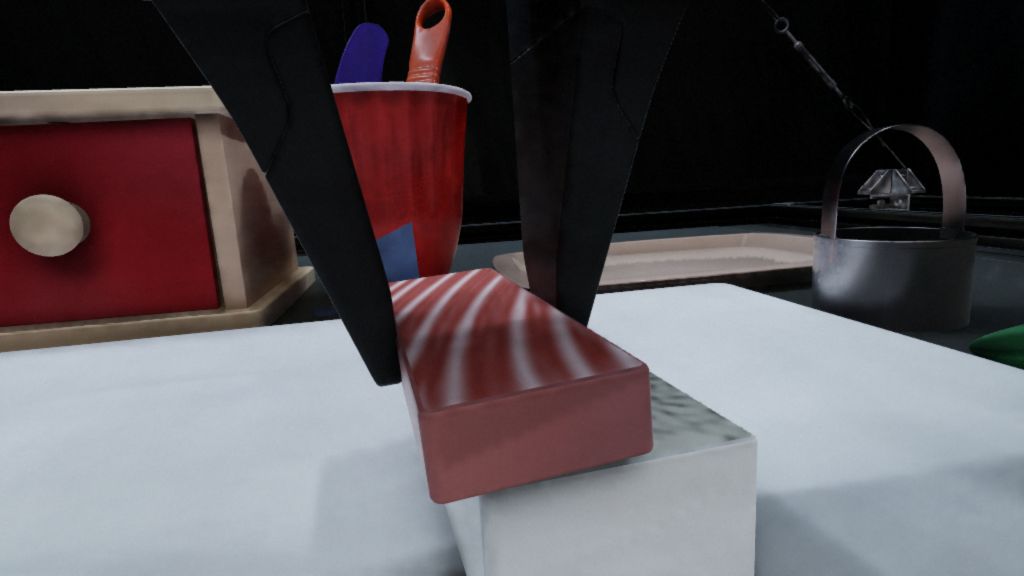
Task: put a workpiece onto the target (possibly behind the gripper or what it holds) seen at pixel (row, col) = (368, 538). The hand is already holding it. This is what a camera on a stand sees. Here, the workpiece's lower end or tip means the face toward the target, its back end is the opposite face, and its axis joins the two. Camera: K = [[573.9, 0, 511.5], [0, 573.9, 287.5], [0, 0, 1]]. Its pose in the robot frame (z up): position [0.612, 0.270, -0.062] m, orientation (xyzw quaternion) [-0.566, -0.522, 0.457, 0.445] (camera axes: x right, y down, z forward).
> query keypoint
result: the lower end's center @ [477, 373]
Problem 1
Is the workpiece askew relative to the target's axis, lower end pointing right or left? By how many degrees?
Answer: right, 3°
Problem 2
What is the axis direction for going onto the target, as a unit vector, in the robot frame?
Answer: [0.00, 0.00, -1.00]
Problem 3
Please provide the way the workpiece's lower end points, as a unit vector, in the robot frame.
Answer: [-0.02, 0.05, -1.00]
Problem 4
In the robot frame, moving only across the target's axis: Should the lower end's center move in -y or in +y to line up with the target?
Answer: +y
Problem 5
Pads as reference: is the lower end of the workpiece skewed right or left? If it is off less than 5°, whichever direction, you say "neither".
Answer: neither
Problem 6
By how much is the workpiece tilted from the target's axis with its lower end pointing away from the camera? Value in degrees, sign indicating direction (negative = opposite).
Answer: 1
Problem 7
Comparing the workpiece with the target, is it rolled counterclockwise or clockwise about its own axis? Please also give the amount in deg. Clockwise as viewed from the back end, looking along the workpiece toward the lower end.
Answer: 0°
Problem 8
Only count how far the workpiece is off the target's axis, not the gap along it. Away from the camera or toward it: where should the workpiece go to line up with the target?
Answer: Away from it
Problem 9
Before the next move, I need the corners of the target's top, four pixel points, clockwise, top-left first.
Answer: [413, 332], [565, 314], [763, 431], [479, 486]
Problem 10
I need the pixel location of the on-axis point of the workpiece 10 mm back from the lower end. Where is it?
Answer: [470, 315]
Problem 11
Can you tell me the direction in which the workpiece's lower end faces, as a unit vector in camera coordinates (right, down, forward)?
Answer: [0.11, 0.97, 0.21]
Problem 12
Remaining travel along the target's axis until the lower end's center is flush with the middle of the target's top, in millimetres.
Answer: 1.5 mm
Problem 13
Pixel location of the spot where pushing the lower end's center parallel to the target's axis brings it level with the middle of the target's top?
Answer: [478, 382]
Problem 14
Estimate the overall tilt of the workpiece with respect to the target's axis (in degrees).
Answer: 3°
